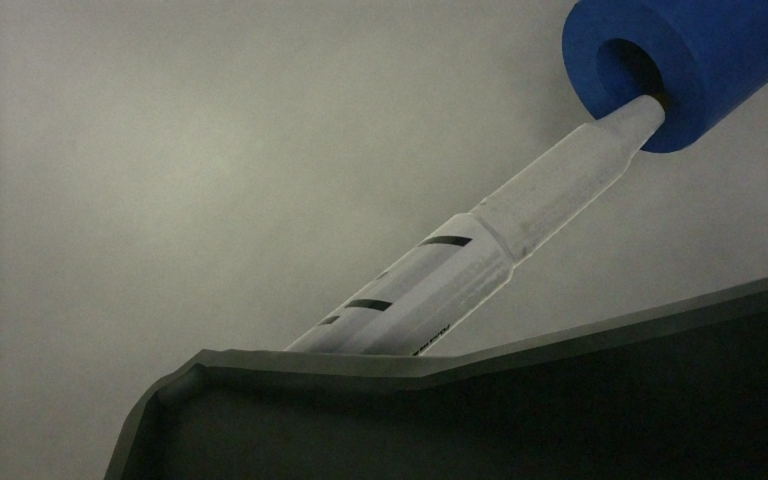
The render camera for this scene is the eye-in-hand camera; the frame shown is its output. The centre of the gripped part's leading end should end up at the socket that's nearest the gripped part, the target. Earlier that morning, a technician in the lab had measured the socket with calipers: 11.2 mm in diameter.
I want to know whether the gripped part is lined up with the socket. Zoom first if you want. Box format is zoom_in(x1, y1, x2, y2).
zoom_in(400, 0, 760, 360)
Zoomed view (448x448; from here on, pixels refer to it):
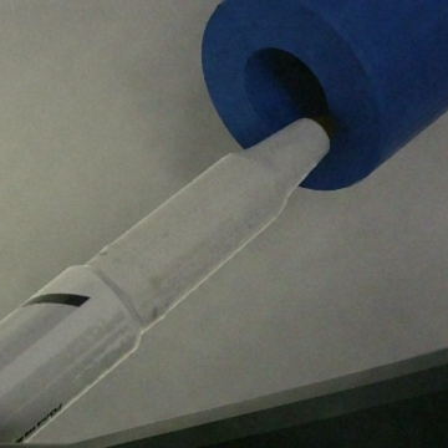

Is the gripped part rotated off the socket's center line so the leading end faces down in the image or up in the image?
up

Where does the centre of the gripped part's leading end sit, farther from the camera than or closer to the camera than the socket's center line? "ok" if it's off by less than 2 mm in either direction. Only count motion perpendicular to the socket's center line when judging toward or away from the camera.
closer

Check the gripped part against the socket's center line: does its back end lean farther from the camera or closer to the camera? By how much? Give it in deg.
6 degrees farther

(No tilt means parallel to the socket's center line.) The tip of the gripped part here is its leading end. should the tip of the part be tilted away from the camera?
yes

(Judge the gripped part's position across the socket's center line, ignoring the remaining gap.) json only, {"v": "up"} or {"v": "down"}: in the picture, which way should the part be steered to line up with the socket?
{"v": "up"}

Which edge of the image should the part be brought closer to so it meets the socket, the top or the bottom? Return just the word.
top

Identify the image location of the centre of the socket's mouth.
(284, 95)

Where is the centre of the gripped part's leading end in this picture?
(329, 122)

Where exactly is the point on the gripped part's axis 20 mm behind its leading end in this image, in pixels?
(191, 235)

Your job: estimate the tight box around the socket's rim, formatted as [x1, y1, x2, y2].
[243, 47, 328, 141]

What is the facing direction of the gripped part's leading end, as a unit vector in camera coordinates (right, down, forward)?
[0.76, -0.60, 0.23]

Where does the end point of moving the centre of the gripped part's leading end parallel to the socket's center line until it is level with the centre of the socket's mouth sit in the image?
(330, 121)
